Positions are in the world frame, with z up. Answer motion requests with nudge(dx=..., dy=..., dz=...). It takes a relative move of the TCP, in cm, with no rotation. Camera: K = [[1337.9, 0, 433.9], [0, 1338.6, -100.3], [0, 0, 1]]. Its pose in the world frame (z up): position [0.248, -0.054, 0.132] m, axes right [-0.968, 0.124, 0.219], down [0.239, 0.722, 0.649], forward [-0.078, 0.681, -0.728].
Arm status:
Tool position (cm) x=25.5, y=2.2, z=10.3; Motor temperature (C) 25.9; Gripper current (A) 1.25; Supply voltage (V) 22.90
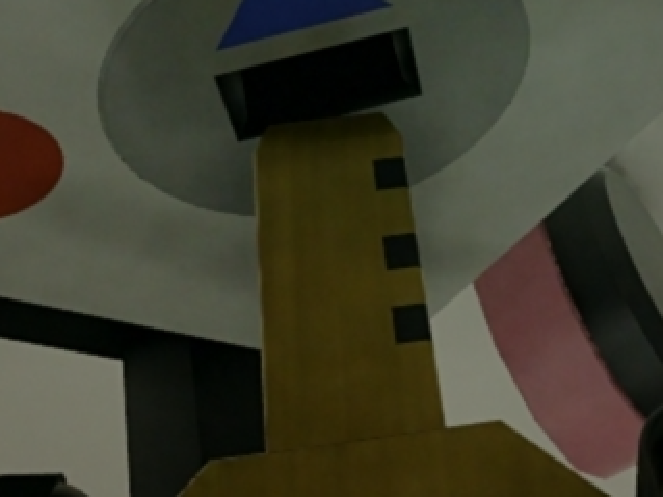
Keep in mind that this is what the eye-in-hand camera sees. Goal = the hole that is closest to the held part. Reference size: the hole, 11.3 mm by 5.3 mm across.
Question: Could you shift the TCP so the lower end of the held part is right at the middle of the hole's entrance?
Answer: nudge(dx=0.0, dy=-0.3, dz=-0.1)
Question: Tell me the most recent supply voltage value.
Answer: 22.90 V
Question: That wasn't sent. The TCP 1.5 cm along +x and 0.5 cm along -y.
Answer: nudge(dx=1.5, dy=-0.5, dz=0.0)
